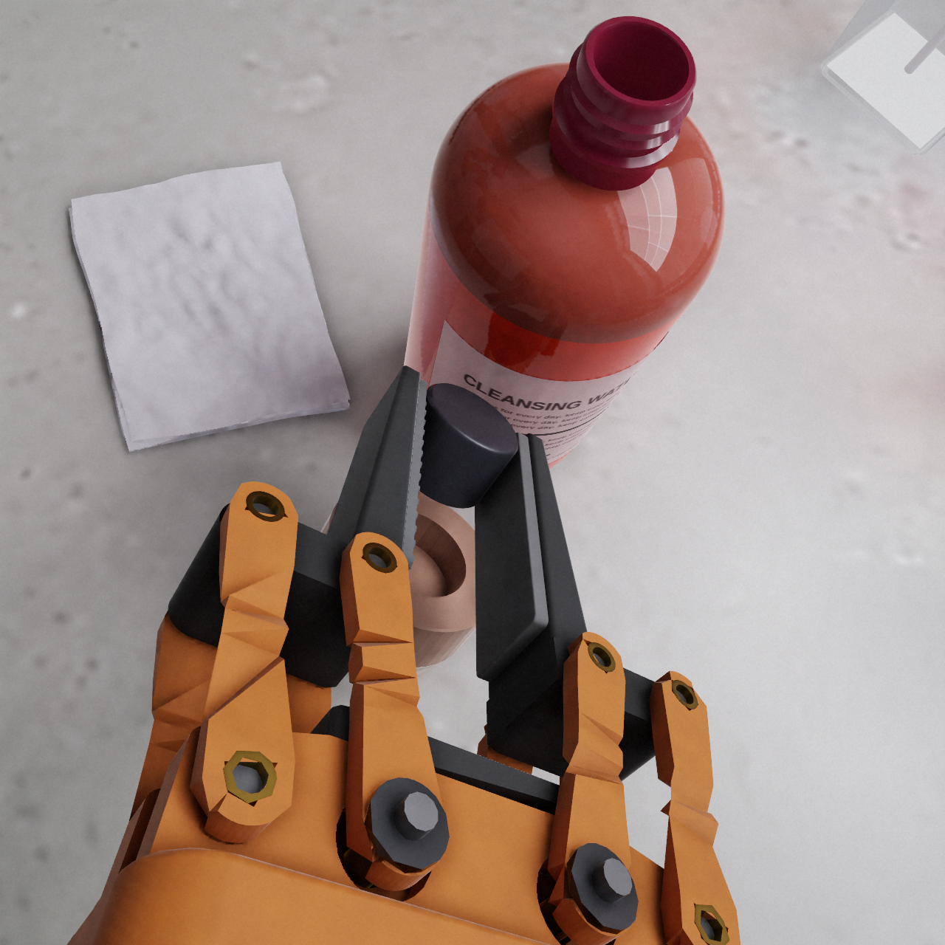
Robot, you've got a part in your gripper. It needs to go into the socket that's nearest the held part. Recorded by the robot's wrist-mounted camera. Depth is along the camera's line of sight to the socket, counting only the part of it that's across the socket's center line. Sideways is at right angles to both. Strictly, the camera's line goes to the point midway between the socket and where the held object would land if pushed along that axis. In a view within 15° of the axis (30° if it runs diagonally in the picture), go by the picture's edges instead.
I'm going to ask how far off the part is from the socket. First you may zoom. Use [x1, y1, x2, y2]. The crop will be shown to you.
[240, 320, 560, 640]
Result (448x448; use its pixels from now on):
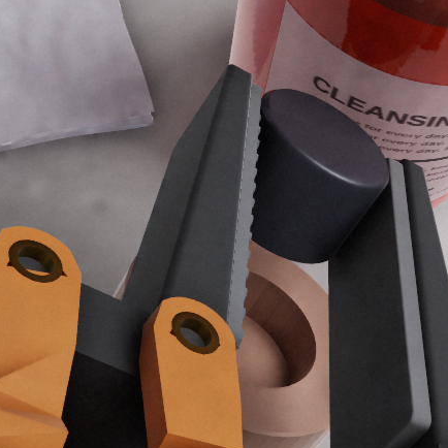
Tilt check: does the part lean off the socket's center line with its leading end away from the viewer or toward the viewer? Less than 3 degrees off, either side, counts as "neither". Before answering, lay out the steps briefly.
If it were straight, the part would be seen about 55° from end-on
It's seen about 63° from end-on
Its rear end leans 63 - 55 = 8° away from the viewer, so its leading end points toward the viewer
So: toward
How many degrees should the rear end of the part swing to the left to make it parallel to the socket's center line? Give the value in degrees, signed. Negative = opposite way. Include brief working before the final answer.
Leading end at [273, 213]
10 mm back along its center line: [303, 171]
If it were straight, that would be at [300, 173]
The difference has a component of 1.2 px to the right
At about 5.78 px/mm, that's 1.2 / 5.78 = 0.2 mm
Its rear end leans asin(0.2 / 10) = 1° that way, so its leading end points to the left
So: 1
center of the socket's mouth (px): [248, 324]
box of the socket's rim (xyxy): [177, 265, 316, 387]
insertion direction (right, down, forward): [-0.48, 0.68, 0.55]
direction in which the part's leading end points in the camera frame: [-0.54, 0.73, 0.43]
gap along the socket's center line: 26.1 mm
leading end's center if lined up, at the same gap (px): [313, 233]
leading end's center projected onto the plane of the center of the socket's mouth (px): [210, 306]
